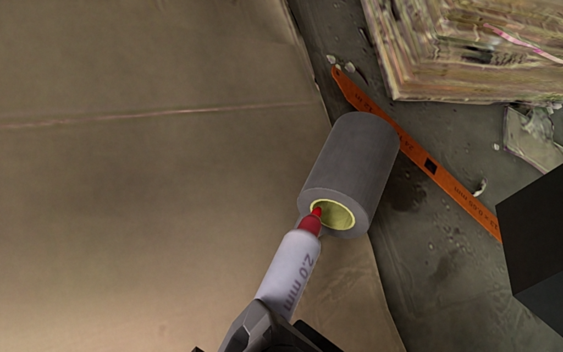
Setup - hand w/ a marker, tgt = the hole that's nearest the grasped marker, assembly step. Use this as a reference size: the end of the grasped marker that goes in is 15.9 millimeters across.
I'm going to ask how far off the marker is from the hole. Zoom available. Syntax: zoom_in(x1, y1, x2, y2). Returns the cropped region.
zoom_in(250, 140, 460, 350)
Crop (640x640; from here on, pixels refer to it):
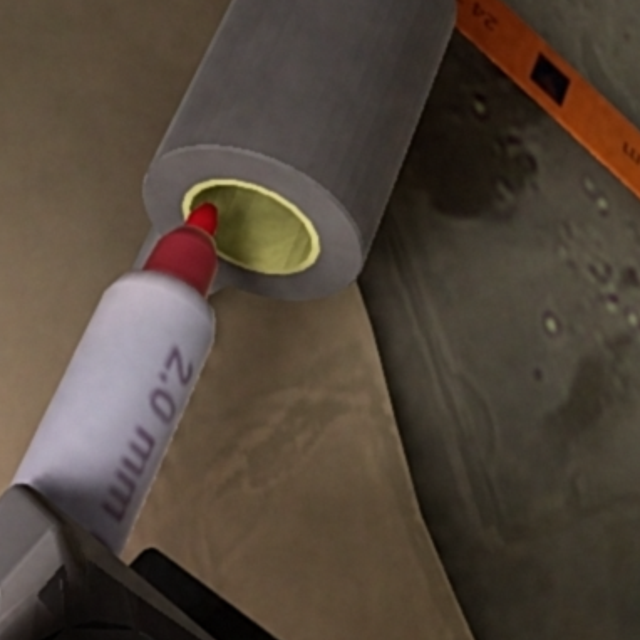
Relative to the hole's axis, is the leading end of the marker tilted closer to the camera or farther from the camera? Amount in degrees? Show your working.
Leading end at (210, 205)
30 mm back along its center line: (129, 381)
If it were straight, that would be at (130, 379)
The difference has a component of 2.5 px farther from the camera
At about 3.61 px/mm, that's 2.5 / 3.61 = 0.7 mm
Its tail end leans asin(0.7 / 30) = 1° that way, so its leading end points closer to the camera
Answer: 1 deg closer
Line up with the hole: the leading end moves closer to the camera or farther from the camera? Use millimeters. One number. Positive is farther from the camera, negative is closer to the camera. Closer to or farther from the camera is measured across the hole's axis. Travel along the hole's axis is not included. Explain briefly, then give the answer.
Leading end at (210, 205), hole at (250, 228)
Gap along the axis ≈ 1.6 mm
Pushed straight in, it lands at (214, 196)
Its miss has a component of 13.6 px closer to the camera
Scale that way ≈ 3.99 px/mm
Offset = 13.6 / 3.99 = 3.4 mm
Answer: 3.4
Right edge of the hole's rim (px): (310, 255)
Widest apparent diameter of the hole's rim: 130 px
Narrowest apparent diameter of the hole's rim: 72 px
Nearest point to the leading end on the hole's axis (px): (246, 236)
